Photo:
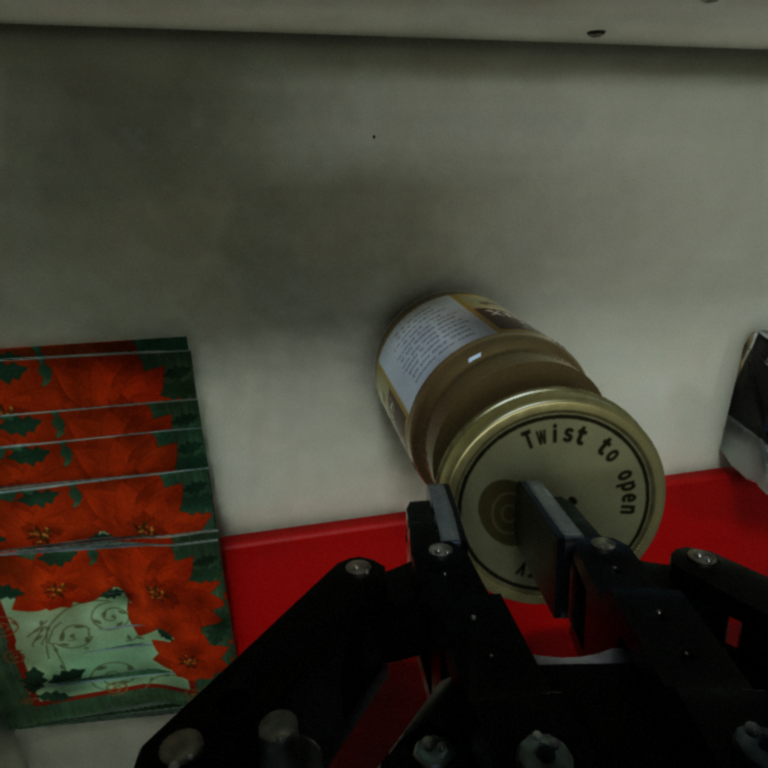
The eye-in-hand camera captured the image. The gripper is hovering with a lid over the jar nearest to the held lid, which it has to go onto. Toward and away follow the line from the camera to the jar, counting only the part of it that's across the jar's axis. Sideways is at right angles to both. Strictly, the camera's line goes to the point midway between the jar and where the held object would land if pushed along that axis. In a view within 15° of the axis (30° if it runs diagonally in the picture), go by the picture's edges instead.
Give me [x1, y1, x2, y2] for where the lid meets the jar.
[370, 280, 750, 660]
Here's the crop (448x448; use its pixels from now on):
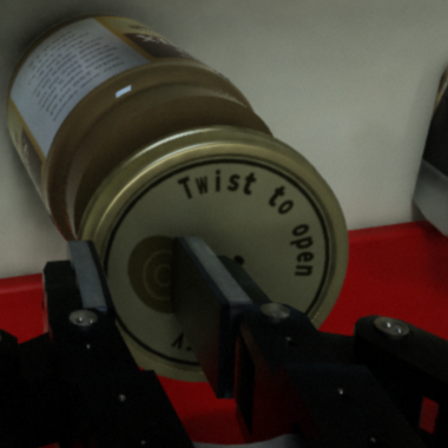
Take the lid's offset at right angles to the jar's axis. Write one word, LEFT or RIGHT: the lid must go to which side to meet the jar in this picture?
RIGHT
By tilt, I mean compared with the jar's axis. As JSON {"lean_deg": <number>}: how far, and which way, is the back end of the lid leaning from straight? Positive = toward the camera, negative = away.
{"lean_deg": 14}
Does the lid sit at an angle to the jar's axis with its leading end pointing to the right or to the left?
right
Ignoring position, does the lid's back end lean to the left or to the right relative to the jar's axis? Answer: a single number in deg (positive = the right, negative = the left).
-2
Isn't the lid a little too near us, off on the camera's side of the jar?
No
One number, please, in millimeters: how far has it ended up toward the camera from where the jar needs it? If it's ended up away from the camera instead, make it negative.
-4.9 mm
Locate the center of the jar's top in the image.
x=180, y=199
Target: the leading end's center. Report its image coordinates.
x=206, y=252
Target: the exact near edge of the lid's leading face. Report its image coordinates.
x=125, y=157
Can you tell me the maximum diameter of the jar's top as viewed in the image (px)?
225 px
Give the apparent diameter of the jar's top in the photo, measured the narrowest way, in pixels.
174 px
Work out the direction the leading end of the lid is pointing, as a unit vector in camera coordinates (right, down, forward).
[-0.04, -0.25, 0.97]
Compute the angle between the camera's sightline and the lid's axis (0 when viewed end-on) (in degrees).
32°
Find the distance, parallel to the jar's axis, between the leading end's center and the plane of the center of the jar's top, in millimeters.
18.0 mm
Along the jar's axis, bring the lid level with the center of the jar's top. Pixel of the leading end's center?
x=177, y=218
